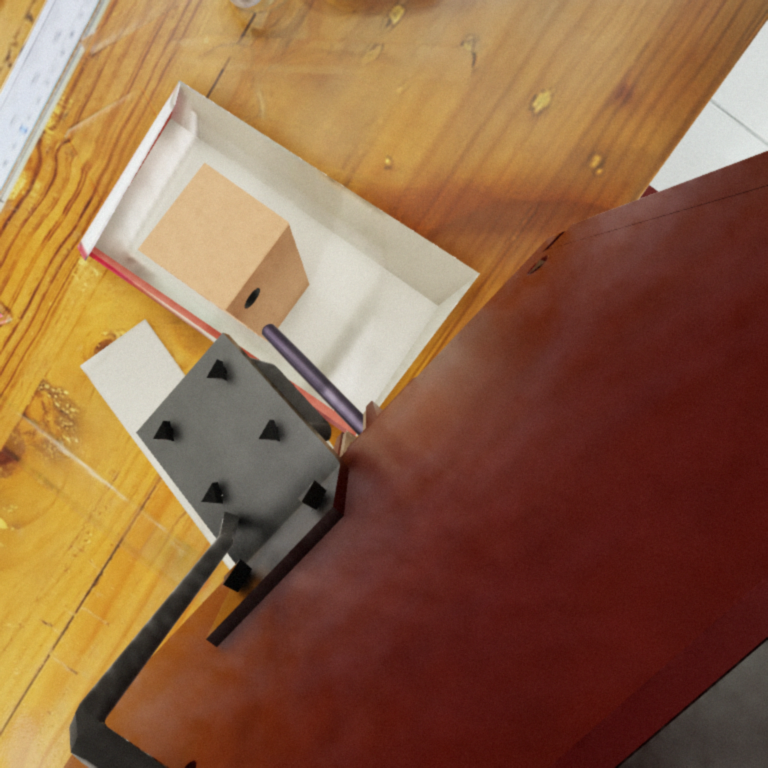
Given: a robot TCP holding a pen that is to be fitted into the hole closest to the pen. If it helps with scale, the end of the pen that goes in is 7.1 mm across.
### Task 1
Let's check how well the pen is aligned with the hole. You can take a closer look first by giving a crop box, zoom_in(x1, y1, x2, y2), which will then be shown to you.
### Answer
zoom_in(220, 270, 350, 400)
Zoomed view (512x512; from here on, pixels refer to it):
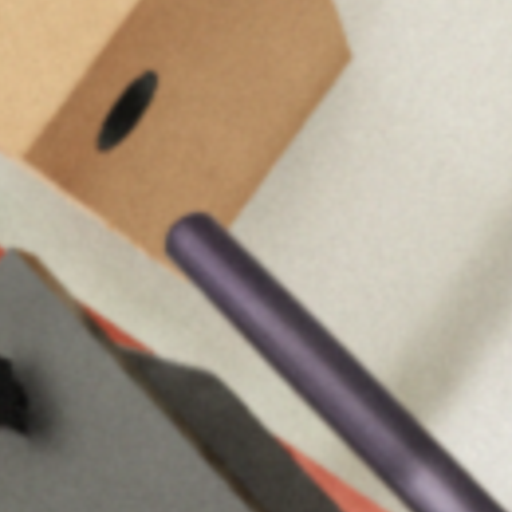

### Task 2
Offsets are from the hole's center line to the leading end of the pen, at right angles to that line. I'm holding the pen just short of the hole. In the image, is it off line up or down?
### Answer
down

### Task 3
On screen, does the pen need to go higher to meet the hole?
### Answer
Yes

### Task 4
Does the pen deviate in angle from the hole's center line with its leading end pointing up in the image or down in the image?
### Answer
Up

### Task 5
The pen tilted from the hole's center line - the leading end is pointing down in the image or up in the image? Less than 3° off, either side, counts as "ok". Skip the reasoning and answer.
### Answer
Up

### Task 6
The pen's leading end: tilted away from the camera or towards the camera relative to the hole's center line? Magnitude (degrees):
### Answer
14° away

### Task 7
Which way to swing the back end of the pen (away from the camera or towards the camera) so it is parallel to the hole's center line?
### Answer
Away
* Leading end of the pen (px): (183, 229)
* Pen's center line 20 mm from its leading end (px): (307, 356)
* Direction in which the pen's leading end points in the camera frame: [-0.70, -0.69, 0.21]
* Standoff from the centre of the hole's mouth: 12 mm
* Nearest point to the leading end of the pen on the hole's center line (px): (220, 176)
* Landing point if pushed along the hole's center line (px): (90, 164)
